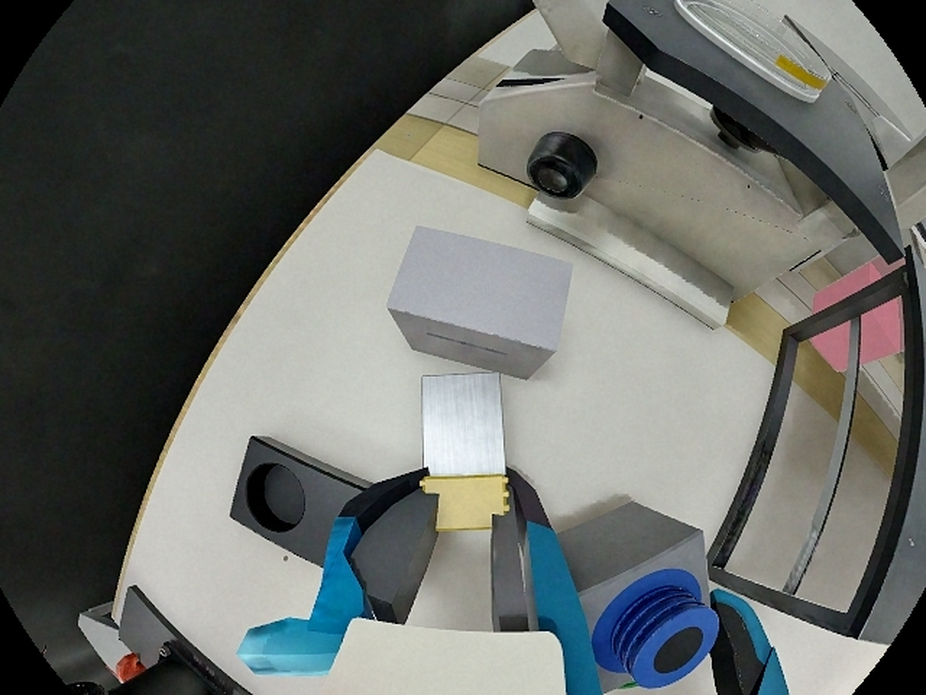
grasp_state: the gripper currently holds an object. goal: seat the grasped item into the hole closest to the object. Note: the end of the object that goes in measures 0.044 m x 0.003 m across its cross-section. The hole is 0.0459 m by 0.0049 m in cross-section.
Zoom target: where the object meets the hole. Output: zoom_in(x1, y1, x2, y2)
zoom_in(250, 290, 570, 610)
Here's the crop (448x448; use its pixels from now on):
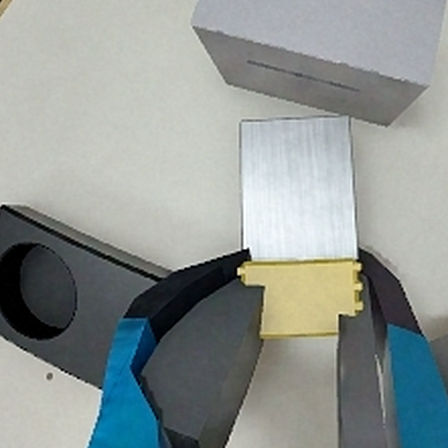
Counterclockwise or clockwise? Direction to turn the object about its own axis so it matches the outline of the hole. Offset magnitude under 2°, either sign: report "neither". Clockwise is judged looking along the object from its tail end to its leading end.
clockwise
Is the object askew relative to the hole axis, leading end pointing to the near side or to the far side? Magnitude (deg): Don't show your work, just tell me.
far side, 8°
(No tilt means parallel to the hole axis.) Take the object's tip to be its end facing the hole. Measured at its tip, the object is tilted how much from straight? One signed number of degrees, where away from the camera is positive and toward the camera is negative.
+8°
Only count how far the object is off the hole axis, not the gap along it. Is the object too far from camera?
Yes
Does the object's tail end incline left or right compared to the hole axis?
right
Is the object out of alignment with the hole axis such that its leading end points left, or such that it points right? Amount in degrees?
left, 17°
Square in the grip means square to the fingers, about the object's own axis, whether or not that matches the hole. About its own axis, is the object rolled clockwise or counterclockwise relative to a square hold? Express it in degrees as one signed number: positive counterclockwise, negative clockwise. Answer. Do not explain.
0
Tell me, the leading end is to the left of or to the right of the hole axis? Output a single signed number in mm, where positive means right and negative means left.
1
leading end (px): [294, 118]
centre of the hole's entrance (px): [303, 76]
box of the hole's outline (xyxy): [245, 59, 362, 93]
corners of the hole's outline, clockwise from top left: [245, 59], [362, 90], [361, 93], [246, 62]
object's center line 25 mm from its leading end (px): [297, 180]
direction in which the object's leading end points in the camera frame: [-0.04, -0.94, 0.35]
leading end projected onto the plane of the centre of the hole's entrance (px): [304, 84]
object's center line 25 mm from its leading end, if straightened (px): [277, 178]
